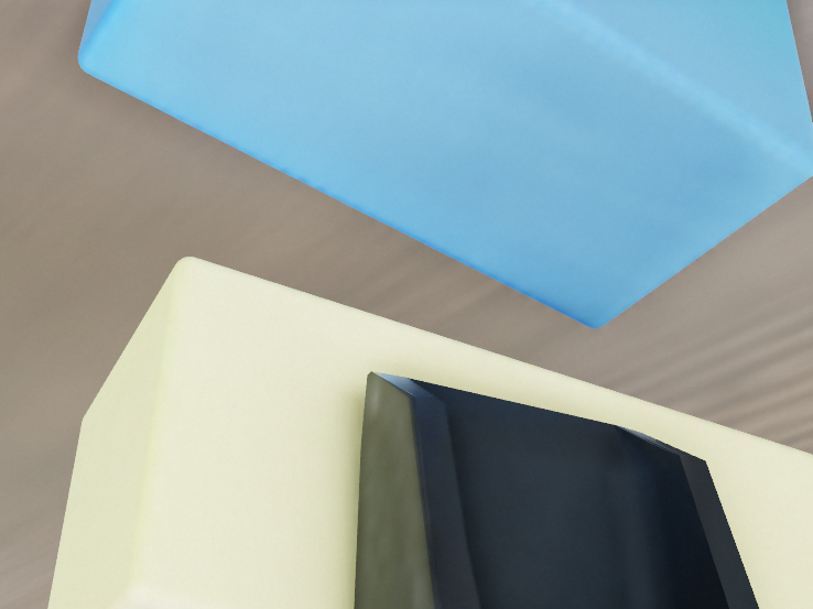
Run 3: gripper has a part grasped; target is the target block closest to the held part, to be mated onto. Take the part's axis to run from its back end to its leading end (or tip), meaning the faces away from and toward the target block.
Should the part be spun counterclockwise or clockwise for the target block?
Clockwise
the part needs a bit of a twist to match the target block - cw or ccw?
cw
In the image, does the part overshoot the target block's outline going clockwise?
No.
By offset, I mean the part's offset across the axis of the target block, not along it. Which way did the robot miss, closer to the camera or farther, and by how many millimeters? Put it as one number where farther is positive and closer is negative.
+20.6 mm
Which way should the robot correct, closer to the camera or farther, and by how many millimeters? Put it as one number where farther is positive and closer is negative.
-20.6 mm
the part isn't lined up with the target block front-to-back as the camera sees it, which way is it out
back, away from the camera
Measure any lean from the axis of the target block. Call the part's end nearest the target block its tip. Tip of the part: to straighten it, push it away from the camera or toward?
Away
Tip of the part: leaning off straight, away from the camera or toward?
Toward
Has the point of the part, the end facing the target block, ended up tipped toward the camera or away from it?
Toward the camera
